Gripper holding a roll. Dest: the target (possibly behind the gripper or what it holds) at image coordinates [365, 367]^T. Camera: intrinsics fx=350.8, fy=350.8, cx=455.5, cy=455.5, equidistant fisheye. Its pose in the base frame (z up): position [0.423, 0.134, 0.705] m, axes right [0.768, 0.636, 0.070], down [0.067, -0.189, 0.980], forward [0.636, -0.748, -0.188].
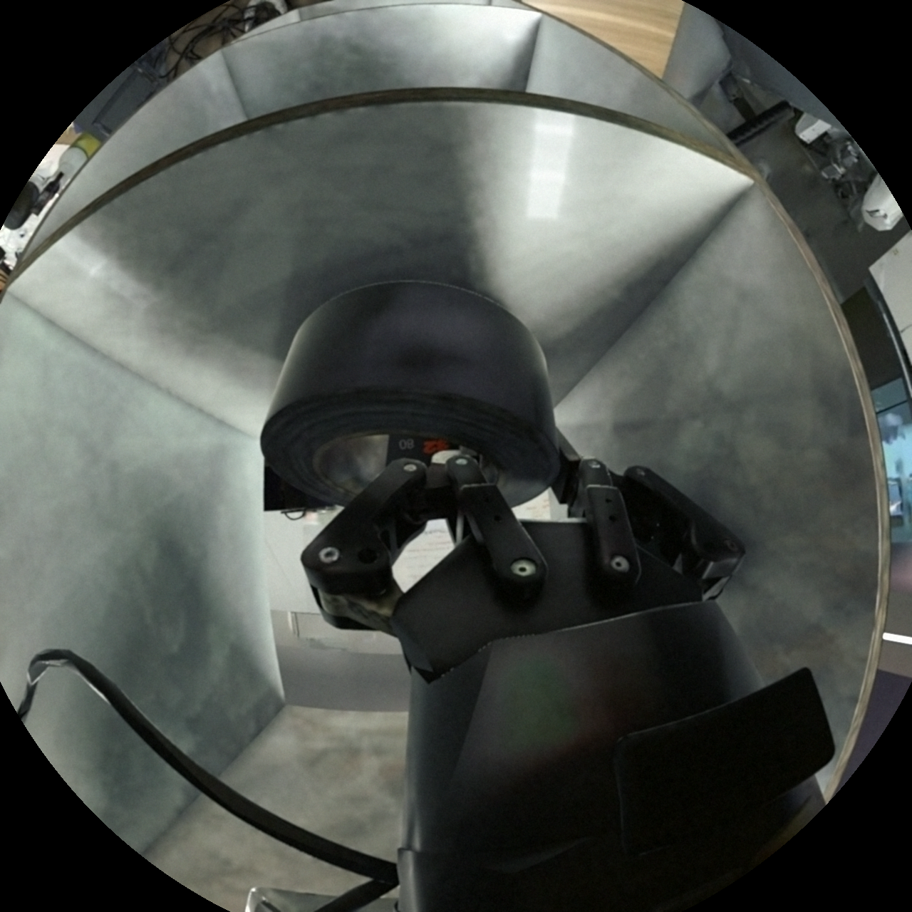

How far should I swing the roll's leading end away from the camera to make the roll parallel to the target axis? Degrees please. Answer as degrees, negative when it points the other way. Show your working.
If it were straight, the roll would be seen about 67° from end-on
It's seen about 53° from end-on
Its back end leans 67 - 53 = 14° nearer to the camera, so its leading end points further from the camera
=> -14
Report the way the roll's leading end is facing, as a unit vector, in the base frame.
[0.24, -0.15, -0.96]
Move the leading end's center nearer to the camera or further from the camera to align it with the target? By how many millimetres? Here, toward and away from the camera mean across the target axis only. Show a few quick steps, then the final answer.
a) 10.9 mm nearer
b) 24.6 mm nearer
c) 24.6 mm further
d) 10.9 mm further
Leading end at (416, 386), target at (365, 367)
Gap along the axis ≈ 22.7 mm
Pushed straight on, it lands at (415, 346)
Its miss has a component of 20.4 px nearer to the camera
Scale that way ≈ 0.83 px/mm
Offset = 20.4 / 0.83 = 24.6 mm
=> c
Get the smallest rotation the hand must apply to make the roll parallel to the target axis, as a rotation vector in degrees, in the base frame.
[8, 14, 0]
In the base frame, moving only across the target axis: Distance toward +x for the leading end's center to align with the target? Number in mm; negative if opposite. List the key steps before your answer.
Move to the right ≈ -27.4 mm, along [0.87, 0.49, 0.00]
Move further from the camera ≈ 24.5 mm, along [0.49, -0.87, 0.00]
x: -27.4 × 0.87 + 24.5 × 0.49 = -11.8 mm
=> -11.8
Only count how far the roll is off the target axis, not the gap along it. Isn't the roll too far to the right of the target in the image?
Yes
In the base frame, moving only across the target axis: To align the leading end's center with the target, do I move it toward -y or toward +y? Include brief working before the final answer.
Move to the right ≈ -27.4 mm, along [0.87, 0.49, 0.00]
Move further from the camera ≈ 24.5 mm, along [0.49, -0.87, 0.00]
y: -27.4 × 0.49 + 24.5 × -0.87 = -34.7 mm
=> -y
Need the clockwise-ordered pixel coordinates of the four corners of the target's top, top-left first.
(5, 289), (757, 180), (540, 424), (264, 442)
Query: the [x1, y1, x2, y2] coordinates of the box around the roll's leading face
[290, 280, 546, 446]
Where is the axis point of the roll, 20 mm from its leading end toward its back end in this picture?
(412, 420)
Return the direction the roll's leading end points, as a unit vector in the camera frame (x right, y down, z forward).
[0.02, -0.90, 0.44]
